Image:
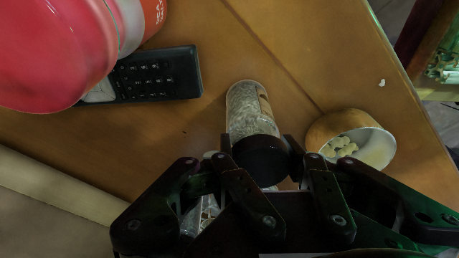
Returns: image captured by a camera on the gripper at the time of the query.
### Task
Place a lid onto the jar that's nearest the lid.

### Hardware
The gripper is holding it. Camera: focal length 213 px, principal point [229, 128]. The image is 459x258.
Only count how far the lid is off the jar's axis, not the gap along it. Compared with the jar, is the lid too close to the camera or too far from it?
Too far

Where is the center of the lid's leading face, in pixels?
[258, 156]

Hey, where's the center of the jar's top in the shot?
[252, 141]

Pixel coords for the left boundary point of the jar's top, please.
[225, 145]

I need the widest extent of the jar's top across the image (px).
55 px

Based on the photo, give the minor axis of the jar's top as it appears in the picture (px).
42 px

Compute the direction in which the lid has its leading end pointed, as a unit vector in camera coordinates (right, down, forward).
[-0.03, -0.61, 0.79]

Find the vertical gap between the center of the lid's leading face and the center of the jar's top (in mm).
15.7 mm

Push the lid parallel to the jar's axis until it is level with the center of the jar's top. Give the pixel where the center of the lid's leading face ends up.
[255, 143]
